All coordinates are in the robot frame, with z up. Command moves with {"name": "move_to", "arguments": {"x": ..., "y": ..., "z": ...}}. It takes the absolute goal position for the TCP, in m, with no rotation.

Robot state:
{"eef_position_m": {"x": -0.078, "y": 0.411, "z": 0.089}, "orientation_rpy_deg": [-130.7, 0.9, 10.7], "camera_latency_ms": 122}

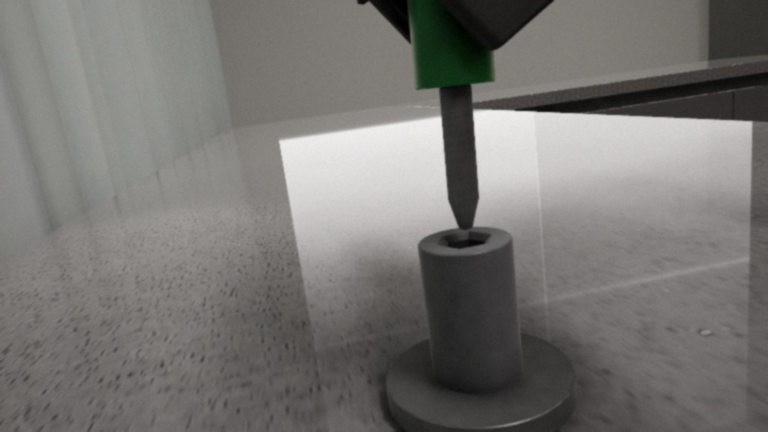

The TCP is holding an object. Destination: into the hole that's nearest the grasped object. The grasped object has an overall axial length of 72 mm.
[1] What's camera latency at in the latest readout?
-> 122 ms
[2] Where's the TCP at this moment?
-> {"x": -0.078, "y": 0.411, "z": 0.089}
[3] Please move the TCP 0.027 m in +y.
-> {"name": "move_to", "arguments": {"x": -0.078, "y": 0.438, "z": 0.089}}
